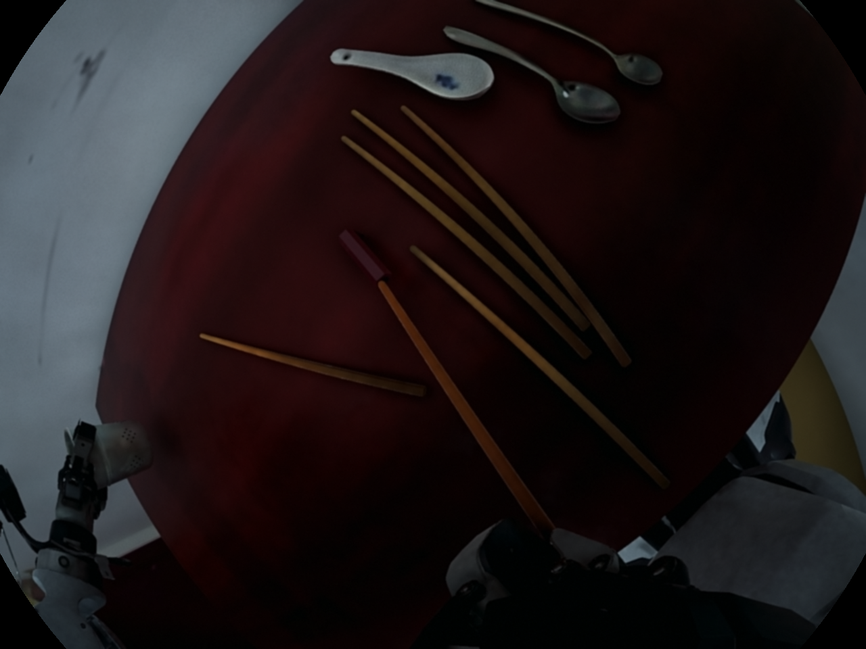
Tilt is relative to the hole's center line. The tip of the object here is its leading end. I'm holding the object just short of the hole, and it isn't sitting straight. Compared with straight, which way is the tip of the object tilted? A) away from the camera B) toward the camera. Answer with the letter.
A
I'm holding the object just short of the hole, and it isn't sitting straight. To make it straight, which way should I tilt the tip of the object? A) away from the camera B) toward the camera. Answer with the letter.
B
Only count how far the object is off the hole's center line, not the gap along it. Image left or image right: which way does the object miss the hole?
Image left
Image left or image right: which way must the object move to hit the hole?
Image right
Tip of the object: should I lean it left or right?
Left.
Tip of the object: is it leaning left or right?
Right.
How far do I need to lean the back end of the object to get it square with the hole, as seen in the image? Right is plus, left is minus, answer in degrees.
6°
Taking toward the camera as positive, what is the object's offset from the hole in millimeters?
4 mm
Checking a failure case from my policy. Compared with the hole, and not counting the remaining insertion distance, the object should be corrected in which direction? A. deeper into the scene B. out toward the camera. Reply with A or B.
A
